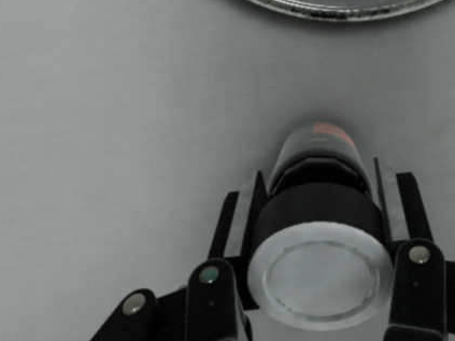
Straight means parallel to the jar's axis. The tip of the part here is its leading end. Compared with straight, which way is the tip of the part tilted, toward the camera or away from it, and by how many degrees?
Toward the camera, 25°

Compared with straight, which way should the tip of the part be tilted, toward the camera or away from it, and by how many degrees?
Away from the camera, 25°

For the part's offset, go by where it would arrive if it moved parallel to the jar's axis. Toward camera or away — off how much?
2 mm away from the camera.

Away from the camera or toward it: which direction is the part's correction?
Toward the camera.

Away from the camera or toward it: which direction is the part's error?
Away from the camera.
